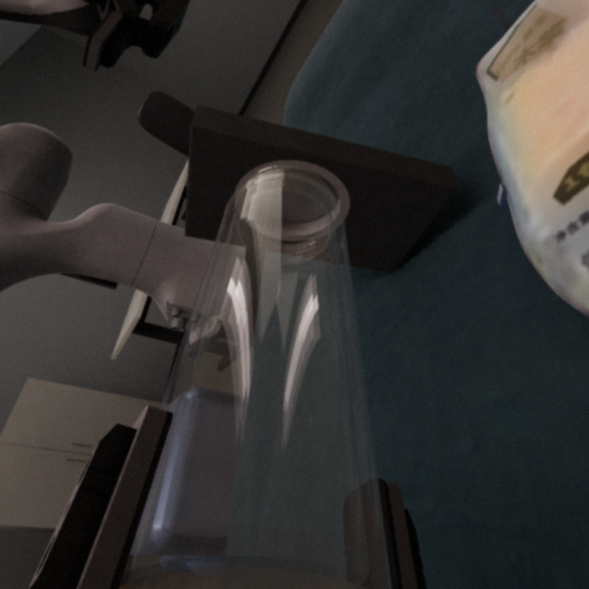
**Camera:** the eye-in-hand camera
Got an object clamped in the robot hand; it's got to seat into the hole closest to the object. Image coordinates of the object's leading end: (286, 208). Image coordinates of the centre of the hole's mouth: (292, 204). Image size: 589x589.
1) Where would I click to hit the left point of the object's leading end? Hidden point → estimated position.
(237, 204)
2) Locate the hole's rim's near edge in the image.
(295, 168)
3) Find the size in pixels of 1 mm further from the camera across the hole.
1.1
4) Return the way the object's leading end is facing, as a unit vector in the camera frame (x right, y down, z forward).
[-0.01, -0.56, 0.83]
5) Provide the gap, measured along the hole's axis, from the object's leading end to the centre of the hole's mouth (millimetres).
9
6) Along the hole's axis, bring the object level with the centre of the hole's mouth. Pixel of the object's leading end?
(287, 197)
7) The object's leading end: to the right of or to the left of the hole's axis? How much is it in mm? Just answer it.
3 mm left
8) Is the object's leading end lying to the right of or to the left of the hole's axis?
Left
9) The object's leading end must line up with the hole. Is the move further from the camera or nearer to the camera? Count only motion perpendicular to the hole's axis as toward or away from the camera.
Further
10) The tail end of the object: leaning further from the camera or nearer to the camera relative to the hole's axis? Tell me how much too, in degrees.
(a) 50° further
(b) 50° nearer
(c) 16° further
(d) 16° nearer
d
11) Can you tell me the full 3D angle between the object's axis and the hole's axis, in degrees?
16
